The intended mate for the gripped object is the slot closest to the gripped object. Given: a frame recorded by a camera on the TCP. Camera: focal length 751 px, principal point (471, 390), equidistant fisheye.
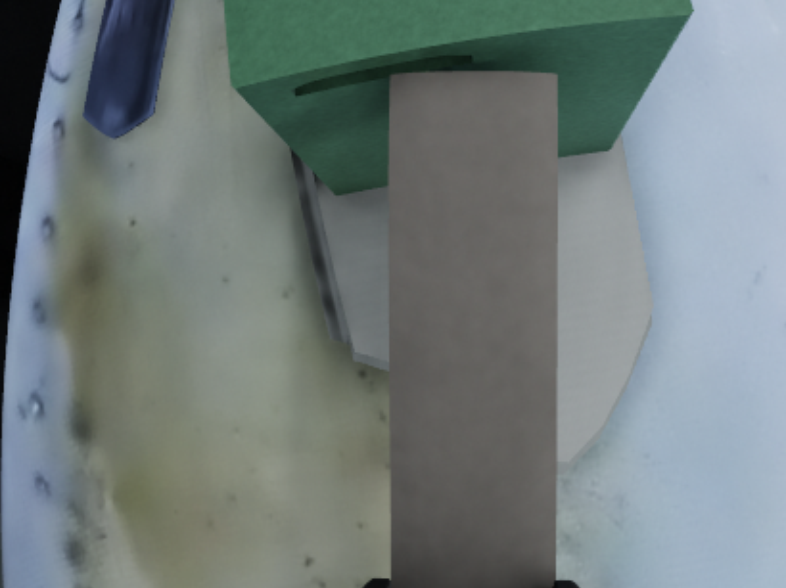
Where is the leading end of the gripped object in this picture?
(473, 73)
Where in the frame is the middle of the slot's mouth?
(380, 72)
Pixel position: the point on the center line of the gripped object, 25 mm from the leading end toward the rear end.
(473, 233)
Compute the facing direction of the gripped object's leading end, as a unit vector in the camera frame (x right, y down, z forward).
[0.00, -1.00, -0.06]
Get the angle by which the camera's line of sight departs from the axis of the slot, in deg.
67
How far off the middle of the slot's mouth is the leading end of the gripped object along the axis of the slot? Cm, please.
0.29 cm
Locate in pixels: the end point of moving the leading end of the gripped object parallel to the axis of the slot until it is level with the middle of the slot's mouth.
(470, 56)
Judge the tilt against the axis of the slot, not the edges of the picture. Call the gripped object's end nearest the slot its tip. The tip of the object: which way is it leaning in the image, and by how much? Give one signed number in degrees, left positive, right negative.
-10°
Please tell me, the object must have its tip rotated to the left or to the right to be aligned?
To the left.
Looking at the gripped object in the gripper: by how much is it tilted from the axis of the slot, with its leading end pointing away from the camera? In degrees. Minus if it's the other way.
-1
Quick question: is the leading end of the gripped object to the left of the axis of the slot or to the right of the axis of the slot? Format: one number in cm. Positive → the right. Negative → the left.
1.38
